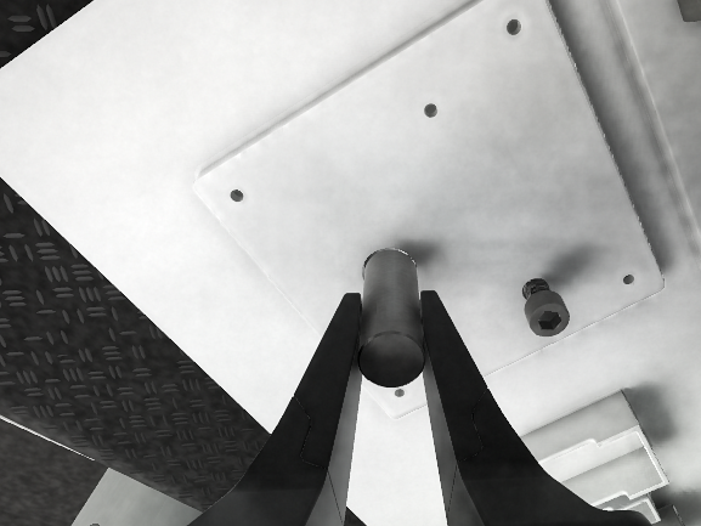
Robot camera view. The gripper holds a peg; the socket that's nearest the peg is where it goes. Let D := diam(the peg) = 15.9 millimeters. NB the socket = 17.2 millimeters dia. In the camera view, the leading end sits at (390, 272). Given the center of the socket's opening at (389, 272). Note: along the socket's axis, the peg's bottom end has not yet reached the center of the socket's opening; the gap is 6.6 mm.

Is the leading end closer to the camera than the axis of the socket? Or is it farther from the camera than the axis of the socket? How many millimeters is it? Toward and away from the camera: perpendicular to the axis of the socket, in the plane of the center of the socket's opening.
4 mm closer

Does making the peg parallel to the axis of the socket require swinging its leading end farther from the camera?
no

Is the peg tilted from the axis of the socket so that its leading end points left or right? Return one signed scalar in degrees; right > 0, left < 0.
1
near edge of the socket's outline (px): (388, 248)
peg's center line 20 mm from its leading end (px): (391, 303)
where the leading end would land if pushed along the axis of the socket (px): (390, 262)
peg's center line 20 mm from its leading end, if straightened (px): (392, 308)
